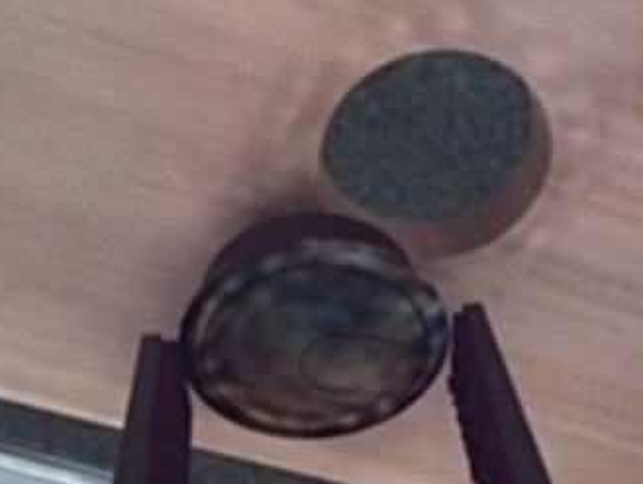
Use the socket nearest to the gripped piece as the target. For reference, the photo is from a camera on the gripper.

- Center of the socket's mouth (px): (436, 161)
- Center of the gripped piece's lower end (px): (309, 300)
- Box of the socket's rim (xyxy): [320, 51, 552, 259]
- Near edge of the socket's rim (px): (420, 52)
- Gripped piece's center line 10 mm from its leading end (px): (312, 336)
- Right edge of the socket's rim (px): (552, 140)
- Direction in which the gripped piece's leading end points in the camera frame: [-0.06, -0.56, 0.82]
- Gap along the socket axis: 10.1 mm
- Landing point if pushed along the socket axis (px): (307, 271)
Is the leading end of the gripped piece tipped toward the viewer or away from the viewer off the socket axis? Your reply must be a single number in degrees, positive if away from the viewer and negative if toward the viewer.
-6
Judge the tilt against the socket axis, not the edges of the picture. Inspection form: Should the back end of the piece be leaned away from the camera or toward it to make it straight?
The back end should be leaned 6° toward the camera.
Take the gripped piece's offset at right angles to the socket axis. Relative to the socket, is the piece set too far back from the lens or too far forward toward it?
Too far back from the lens, 19.3 mm.
